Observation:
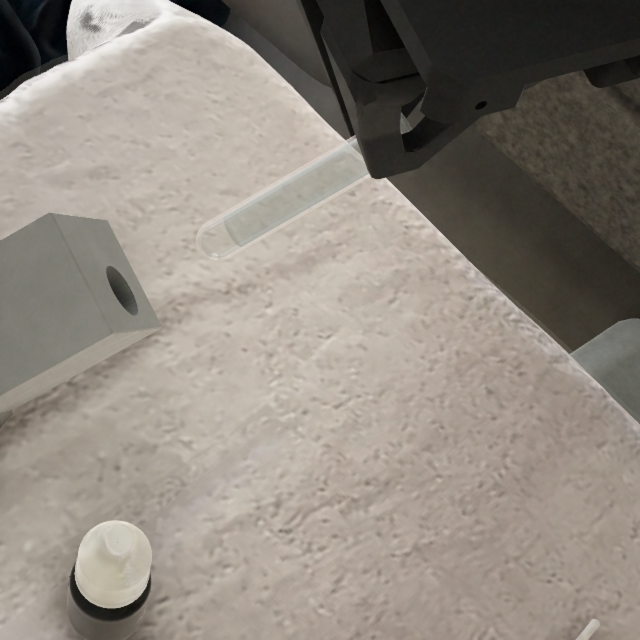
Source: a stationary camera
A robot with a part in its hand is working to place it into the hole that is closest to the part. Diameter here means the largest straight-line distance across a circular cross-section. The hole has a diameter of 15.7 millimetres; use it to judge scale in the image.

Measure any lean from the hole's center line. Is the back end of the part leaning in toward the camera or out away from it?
toward
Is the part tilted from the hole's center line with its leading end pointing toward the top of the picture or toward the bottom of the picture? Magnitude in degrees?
down, 1°
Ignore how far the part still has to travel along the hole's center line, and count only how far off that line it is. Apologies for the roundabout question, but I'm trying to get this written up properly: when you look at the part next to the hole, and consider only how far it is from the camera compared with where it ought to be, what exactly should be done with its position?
Move it closer to the camera
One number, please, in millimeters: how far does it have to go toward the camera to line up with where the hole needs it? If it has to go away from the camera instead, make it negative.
+2 mm
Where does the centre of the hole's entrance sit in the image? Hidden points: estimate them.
(122, 290)
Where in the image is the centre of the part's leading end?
(199, 250)
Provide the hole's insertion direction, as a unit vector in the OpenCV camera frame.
[-0.87, 0.46, 0.18]
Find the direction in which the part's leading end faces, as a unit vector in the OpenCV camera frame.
[-0.85, 0.47, 0.23]
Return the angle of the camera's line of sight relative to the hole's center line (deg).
73°
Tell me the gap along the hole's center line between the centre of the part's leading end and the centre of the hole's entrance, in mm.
25 mm
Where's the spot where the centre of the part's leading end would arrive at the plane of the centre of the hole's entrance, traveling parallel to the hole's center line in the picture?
(125, 292)
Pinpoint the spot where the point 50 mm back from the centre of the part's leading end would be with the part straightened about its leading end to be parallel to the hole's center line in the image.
(357, 163)
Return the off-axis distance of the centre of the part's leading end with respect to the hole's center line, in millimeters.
2 mm
